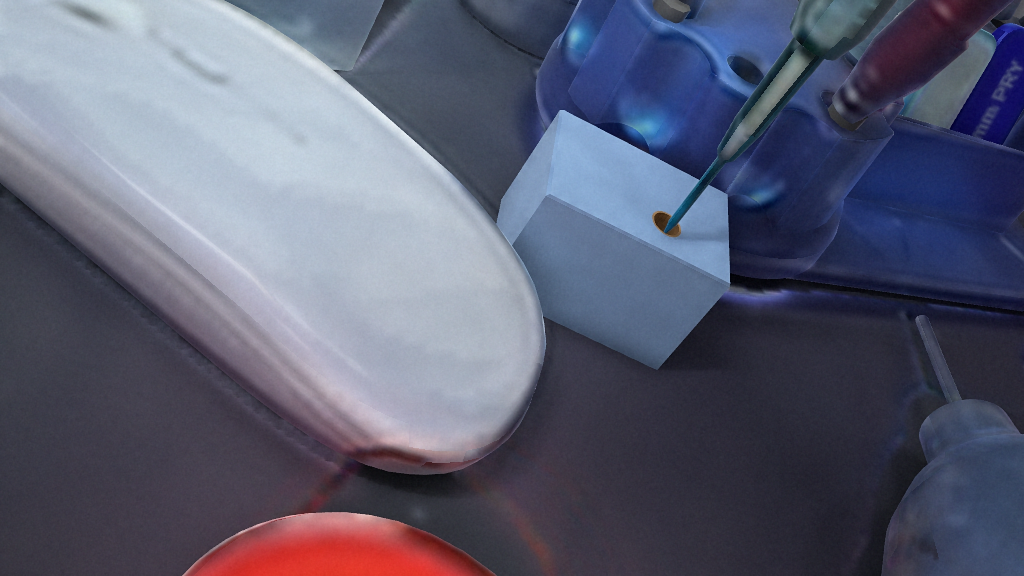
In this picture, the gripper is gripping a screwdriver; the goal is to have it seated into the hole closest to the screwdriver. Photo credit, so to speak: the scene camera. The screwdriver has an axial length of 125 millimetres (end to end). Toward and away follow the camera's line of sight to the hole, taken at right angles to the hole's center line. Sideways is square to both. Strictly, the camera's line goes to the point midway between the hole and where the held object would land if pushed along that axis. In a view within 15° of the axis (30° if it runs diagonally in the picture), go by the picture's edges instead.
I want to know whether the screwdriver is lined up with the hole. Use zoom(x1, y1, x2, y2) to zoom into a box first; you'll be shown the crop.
zoom(580, 110, 770, 300)
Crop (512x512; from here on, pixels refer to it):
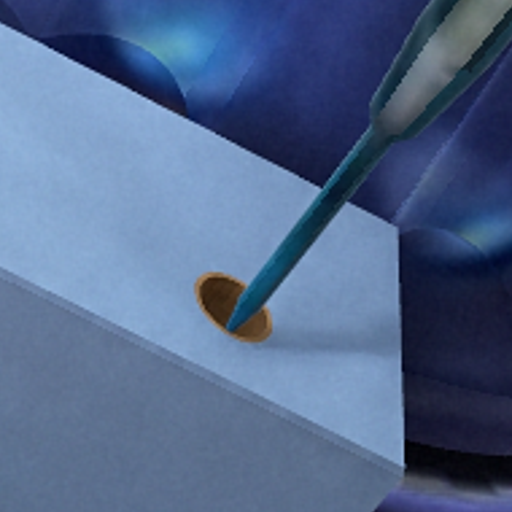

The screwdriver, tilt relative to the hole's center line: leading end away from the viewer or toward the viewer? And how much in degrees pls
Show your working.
If it were straight, the screwdriver would be seen about 59° from end-on
It's seen about 60° from end-on
Its top leans 60 - 59 = 1° away from the viewer, so its leading end points toward the viewer
So: toward, 1°

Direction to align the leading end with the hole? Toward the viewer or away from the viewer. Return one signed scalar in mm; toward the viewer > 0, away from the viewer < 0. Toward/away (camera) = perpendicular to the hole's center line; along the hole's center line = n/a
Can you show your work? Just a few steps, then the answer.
Leading end at (229, 329), hole at (233, 307)
Gap along the axis ≈ 0.6 mm
Pushed straight in, it lands at (224, 336)
Its miss has a component of 28.9 px toward the viewer
Scale that way ≈ 8.03 px/mm
Offset = 28.9 / 8.03 = 3.6 mm
So: -3.6
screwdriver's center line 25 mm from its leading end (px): (450, 41)
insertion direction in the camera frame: [-0.46, 0.65, 0.61]
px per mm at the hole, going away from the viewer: 7.9
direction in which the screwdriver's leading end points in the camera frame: [-0.46, 0.66, 0.59]
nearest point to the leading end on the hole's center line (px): (239, 300)
